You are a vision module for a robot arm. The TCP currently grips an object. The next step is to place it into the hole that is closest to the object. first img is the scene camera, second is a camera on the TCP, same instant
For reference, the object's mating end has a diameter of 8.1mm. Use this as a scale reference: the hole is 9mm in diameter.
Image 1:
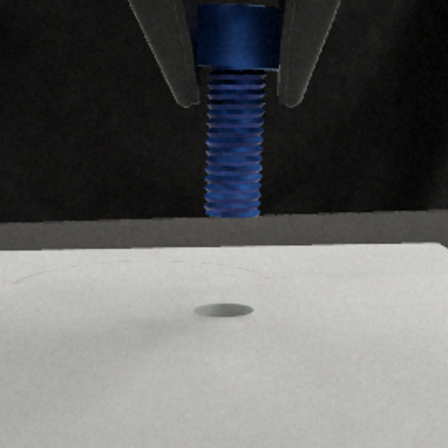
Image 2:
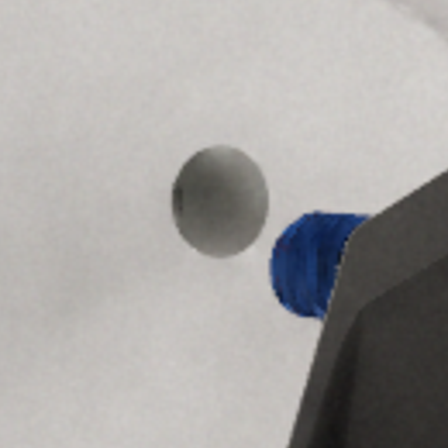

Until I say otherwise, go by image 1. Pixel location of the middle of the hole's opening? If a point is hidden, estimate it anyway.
(223, 309)
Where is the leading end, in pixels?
(231, 213)
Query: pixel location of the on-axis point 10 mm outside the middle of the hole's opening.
(222, 244)
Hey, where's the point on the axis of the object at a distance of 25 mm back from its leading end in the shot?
(239, 31)
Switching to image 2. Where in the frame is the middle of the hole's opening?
(221, 201)
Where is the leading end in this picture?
(312, 264)
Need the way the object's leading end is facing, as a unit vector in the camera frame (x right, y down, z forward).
[-0.62, -0.04, 0.78]
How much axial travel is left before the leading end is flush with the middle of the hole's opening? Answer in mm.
15.2 mm
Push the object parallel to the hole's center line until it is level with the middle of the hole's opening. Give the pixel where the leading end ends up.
(209, 259)
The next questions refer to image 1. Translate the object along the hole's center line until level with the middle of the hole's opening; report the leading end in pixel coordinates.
(232, 316)
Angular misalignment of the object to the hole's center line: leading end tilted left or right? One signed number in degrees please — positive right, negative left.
-3
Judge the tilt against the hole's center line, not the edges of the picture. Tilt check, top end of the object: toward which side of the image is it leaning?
Right
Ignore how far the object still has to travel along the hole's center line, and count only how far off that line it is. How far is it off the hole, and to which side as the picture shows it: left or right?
1.3 mm to the right
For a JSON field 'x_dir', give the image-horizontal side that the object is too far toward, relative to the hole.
right
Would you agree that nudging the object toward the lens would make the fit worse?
Yes
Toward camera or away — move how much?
4.6 mm away from the camera.
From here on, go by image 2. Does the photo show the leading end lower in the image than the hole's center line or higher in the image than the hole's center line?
lower
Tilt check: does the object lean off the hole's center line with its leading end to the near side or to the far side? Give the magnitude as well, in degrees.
near side, 2 degrees
